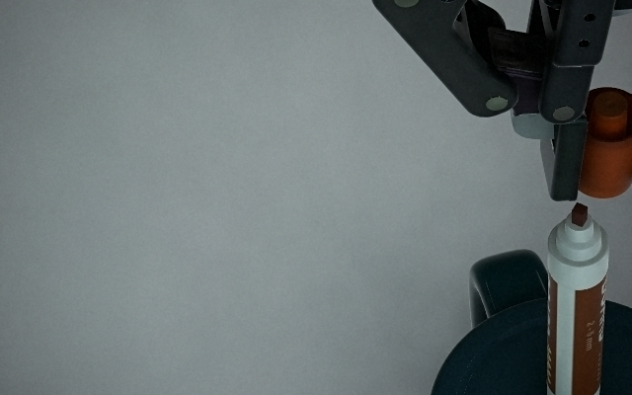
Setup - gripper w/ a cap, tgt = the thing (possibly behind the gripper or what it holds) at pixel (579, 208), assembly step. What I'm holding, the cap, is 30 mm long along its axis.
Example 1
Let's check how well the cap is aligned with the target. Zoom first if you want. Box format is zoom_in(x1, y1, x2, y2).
zoom_in(482, 80, 632, 230)
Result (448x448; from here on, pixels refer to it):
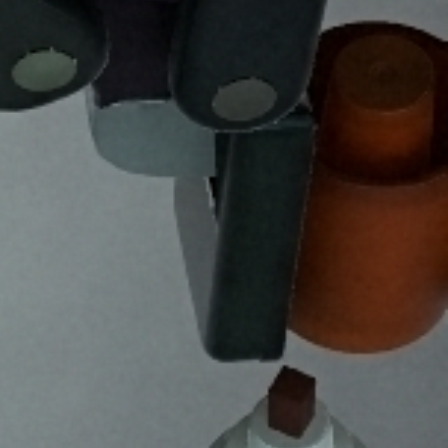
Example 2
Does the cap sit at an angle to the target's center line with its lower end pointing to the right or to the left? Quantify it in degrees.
3.0° left
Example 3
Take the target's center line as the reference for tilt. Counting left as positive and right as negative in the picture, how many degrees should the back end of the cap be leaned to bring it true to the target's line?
3.0°
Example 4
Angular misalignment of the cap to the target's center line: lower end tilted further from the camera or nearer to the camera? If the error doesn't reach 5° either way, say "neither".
neither
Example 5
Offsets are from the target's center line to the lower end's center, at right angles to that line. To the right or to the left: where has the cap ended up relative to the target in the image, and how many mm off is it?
To the right, 6 mm
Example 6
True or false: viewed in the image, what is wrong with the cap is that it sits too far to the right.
True
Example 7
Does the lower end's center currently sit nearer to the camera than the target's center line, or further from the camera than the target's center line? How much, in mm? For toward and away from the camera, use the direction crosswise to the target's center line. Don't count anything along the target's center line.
1 mm further
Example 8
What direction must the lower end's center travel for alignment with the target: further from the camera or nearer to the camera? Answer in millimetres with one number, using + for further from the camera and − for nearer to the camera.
-1
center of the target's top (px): [292, 383]
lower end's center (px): [356, 277]
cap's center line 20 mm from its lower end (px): [374, 143]
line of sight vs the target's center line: 35.3°
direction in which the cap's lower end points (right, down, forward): [0.03, 0.60, 0.80]
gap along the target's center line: 16 mm
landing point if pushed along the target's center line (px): [351, 376]
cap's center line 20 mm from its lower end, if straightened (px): [362, 147]
